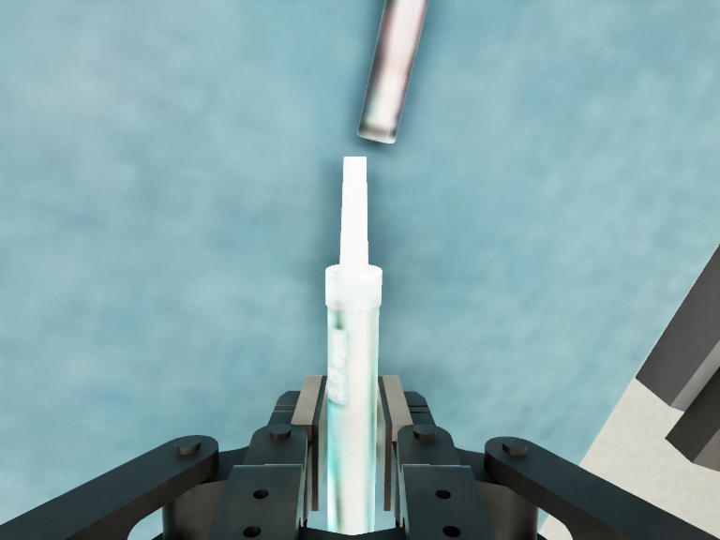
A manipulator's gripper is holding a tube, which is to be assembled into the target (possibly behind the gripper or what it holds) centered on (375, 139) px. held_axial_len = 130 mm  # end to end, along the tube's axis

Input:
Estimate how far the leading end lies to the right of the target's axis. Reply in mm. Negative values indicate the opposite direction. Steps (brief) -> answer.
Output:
Leading end at (355, 156), target at (375, 139)
Gap along the axis ≈ 5.0 mm
Pushed straight in, it lands at (359, 138)
Its miss has a component of 16.1 px left
Scale that way ≈ 3.65 px/mm
Offset = 16.1 / 3.65 = 4.4 mm
So: -4.4
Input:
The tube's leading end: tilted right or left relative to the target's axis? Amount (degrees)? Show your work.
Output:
Leading end at (355, 156)
50 mm back along its center line: (353, 333)
If it were straight, that would be at (319, 321)
The difference has a component of 34.9 px right
At about 3.37 px/mm, that's 34.9 / 3.37 = 10.4 mm
Its back end leans asin(10.4 / 50) = 12° that way, so its leading end points left
So: Left, 12°
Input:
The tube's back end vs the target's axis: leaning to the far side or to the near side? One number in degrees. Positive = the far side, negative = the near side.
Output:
-8
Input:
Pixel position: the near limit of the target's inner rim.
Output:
(375, 140)
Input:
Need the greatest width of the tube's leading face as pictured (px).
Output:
22 px
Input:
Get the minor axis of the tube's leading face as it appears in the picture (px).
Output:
0 px
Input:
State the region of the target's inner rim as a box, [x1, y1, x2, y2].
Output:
[359, 135, 391, 143]
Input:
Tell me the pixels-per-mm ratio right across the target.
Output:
3.5
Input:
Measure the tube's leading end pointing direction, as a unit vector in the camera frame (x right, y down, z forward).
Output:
[0.01, -0.98, -0.21]
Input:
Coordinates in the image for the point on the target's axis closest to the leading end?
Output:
(371, 156)
